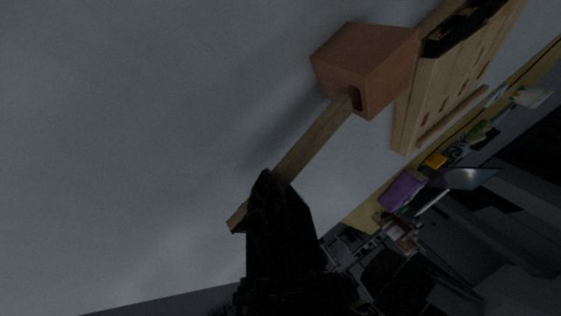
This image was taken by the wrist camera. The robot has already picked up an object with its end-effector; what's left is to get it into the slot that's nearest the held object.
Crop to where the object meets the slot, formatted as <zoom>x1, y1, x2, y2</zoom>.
<zoom>250, 70, 390, 210</zoom>
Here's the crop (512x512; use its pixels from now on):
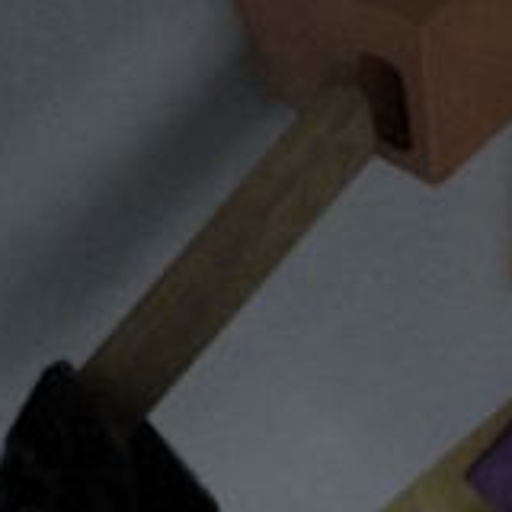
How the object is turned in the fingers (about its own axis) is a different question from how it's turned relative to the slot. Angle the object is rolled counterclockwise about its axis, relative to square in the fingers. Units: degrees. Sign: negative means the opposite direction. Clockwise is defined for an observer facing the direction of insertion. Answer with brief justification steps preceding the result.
Across its leading end, its midline runs from [336, 108] to [375, 124]
Square in the fingers, that would run from [337, 111] to [374, 121]
So it's rolled about 12° clockwise
So: -12
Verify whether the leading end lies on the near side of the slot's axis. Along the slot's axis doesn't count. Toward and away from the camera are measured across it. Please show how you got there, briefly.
Leading end at [355, 116], slot at [385, 105]
Gap along the axis ≈ 1.2 mm
Pushed straight in, it lands at [359, 112]
Its miss has a component of 24.2 px to the far side
Scale that way ≈ 2.25 px/mm
Offset = 24.2 / 2.25 = 10.8 mm
So: no
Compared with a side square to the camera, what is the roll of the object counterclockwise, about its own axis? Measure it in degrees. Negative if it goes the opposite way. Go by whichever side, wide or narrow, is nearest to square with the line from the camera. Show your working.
Across its leading end, its midline runs from [336, 108] to [375, 124]
Square to the camera, that would run from [337, 101] to [373, 131]
So it's rolled about 32° counterclockwise
So: +32
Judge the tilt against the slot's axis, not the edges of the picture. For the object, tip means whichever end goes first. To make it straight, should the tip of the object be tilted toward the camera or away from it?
The tip should be tilted 2° toward the camera.
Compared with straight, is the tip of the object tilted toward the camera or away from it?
The tip is tilted 2° away from the camera.
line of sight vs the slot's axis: 64 deg
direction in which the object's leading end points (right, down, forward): [0.66, -0.75, -0.02]
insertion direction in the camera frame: [0.74, -0.67, -0.06]
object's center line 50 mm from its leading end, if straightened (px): [189, 266]
